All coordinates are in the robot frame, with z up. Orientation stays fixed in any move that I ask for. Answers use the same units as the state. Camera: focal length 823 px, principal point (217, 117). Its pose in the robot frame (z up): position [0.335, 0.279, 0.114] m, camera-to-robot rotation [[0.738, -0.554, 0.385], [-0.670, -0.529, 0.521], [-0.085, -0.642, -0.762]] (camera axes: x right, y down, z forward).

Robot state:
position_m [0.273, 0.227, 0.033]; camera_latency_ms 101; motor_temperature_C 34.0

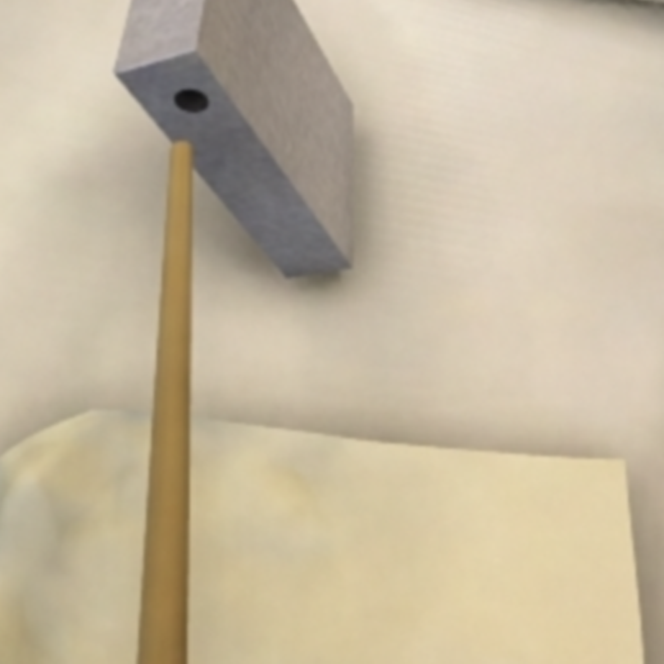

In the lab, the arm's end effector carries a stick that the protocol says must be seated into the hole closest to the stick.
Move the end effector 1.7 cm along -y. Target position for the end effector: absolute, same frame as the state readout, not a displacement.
[0.273, 0.210, 0.033]

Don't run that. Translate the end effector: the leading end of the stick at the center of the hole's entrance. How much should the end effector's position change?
[0.006, 0.004, 0.003]
